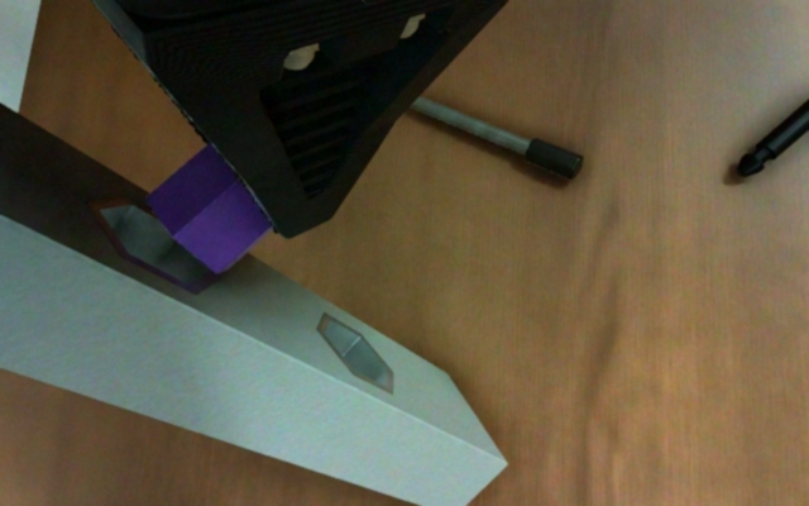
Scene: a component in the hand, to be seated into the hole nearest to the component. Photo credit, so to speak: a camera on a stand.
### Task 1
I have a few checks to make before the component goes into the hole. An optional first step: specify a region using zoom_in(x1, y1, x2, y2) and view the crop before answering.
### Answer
zoom_in(10, 90, 270, 350)
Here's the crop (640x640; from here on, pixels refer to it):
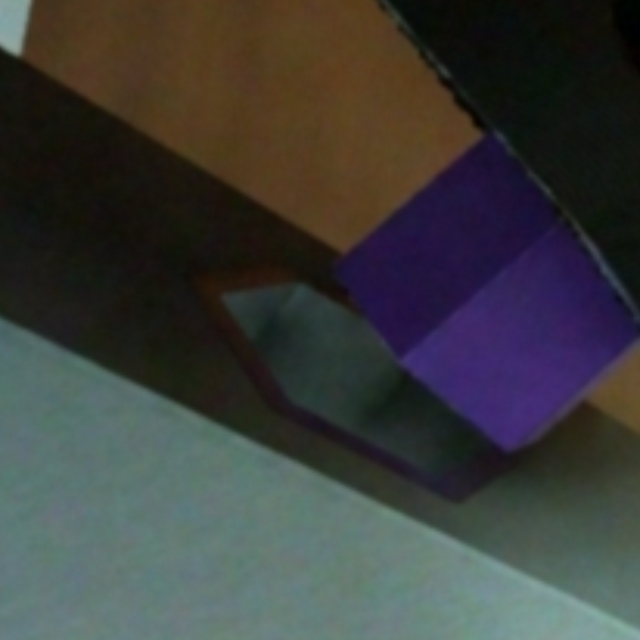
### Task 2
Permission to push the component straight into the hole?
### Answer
Not yet. Swing the component's tail end 8.1° to the left and 8.9° toward the viewer, pivoting on its leading end. Move the component 0.43 cm to the left and 0.46 cm toward the viewer. Then guide it straight in.
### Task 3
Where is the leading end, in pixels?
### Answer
[437, 360]
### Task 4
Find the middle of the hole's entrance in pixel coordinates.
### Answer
[366, 375]
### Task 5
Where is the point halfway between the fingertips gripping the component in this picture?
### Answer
[633, 234]
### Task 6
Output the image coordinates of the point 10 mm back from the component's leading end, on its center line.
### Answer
[510, 297]
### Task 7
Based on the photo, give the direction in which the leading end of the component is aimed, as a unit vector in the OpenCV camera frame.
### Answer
[-0.74, 0.67, -0.08]
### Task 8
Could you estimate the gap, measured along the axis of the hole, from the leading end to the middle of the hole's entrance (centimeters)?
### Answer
0.40
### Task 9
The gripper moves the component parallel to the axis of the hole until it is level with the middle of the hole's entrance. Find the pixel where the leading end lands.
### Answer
[413, 388]
